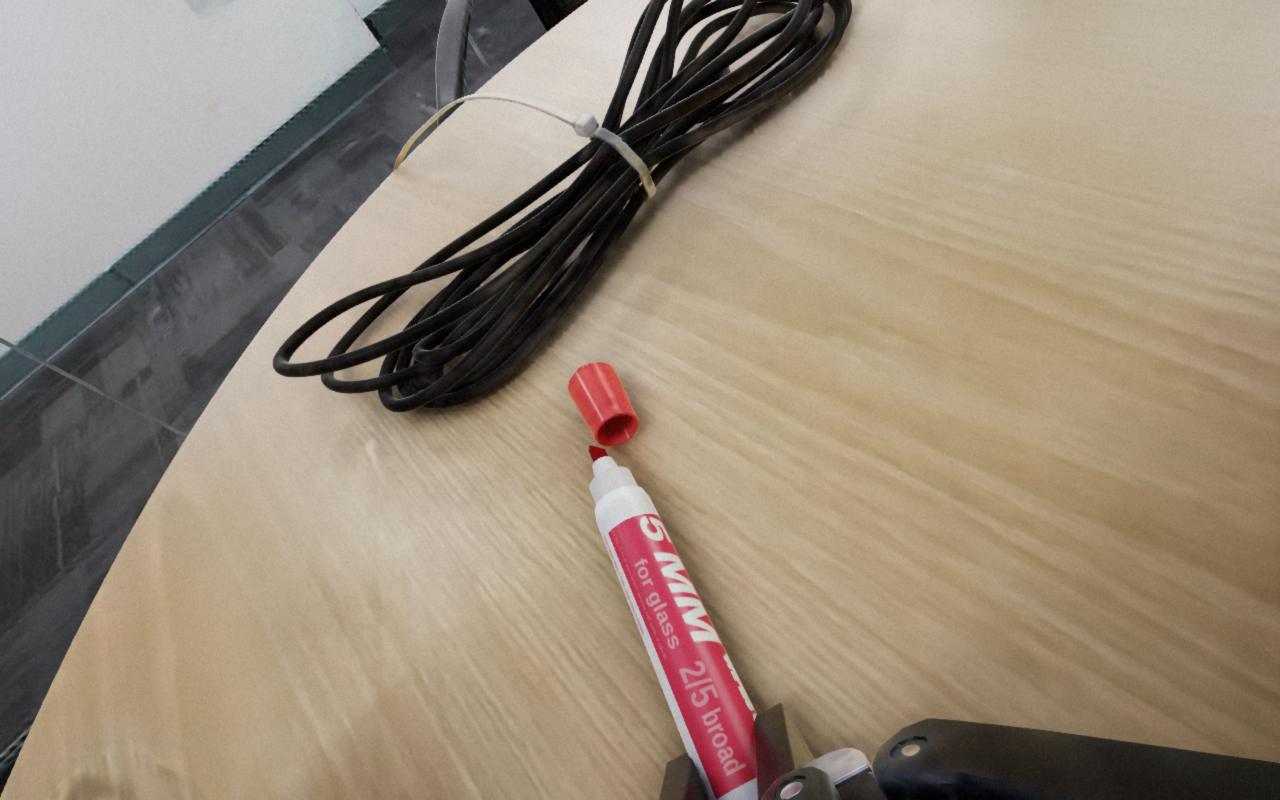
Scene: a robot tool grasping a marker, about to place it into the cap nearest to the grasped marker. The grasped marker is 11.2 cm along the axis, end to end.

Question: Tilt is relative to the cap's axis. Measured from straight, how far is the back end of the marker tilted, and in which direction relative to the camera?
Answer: 4°, away from the camera
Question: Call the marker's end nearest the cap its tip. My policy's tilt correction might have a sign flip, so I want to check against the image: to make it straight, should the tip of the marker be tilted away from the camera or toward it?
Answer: The tip should be tilted away from the camera.
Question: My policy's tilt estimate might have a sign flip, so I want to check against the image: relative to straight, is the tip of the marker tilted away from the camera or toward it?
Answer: The tip is tilted toward the camera.
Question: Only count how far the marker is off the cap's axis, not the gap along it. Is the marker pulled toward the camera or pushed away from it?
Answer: pulled
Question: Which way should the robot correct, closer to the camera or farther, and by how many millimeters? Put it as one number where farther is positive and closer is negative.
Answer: +5.9 mm
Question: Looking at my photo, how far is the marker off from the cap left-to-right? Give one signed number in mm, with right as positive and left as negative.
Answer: -9.0 mm
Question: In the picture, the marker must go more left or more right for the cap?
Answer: More right
